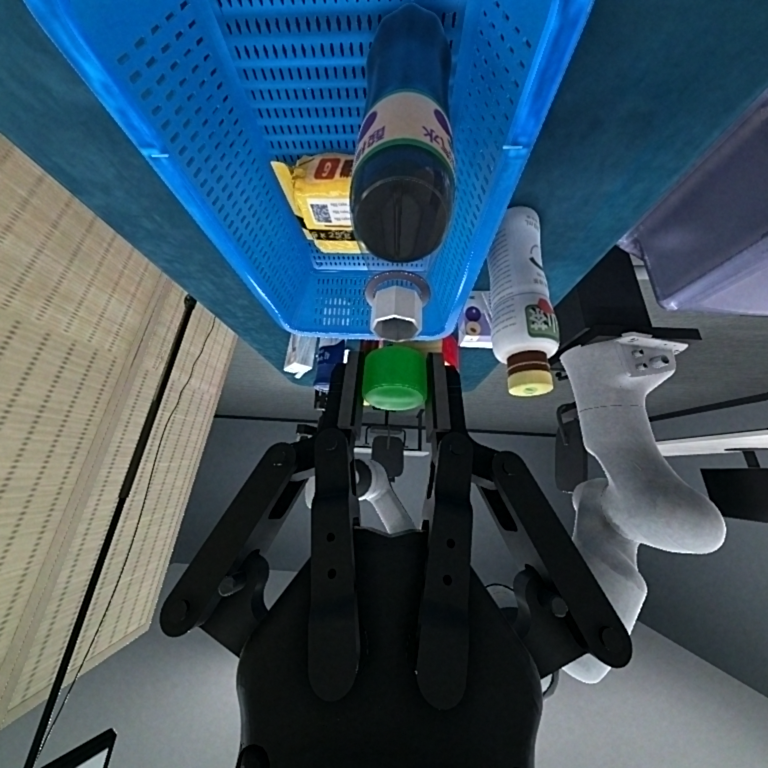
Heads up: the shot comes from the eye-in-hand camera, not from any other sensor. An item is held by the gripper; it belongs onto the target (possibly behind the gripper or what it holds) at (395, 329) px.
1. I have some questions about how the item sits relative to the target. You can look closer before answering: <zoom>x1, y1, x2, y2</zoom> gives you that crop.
<zoom>330, 280, 480, 430</zoom>
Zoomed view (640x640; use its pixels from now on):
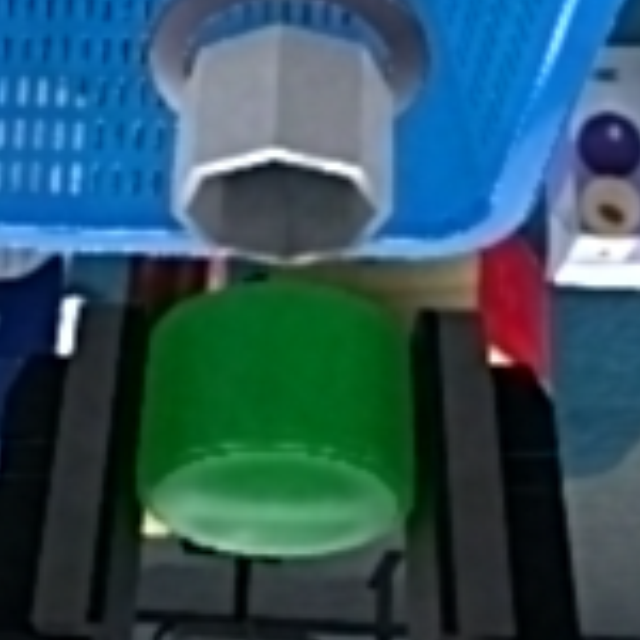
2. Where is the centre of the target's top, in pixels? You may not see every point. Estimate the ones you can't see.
(279, 213)
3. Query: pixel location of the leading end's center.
(278, 359)
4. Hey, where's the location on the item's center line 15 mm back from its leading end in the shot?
(275, 474)
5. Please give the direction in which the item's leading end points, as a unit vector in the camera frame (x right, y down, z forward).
[0.05, -0.88, 0.47]
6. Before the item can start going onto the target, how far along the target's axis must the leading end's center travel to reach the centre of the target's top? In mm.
15 mm
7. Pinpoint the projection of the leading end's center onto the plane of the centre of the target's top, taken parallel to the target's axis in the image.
(284, 245)
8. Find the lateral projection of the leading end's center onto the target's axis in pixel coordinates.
(274, 332)
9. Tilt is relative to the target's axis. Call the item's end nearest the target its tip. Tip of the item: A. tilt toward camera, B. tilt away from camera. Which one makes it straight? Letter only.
A
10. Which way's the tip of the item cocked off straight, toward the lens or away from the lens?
Away
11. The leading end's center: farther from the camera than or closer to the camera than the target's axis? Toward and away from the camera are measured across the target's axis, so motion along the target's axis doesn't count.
Farther
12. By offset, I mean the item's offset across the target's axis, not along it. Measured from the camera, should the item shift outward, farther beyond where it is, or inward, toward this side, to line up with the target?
Inward
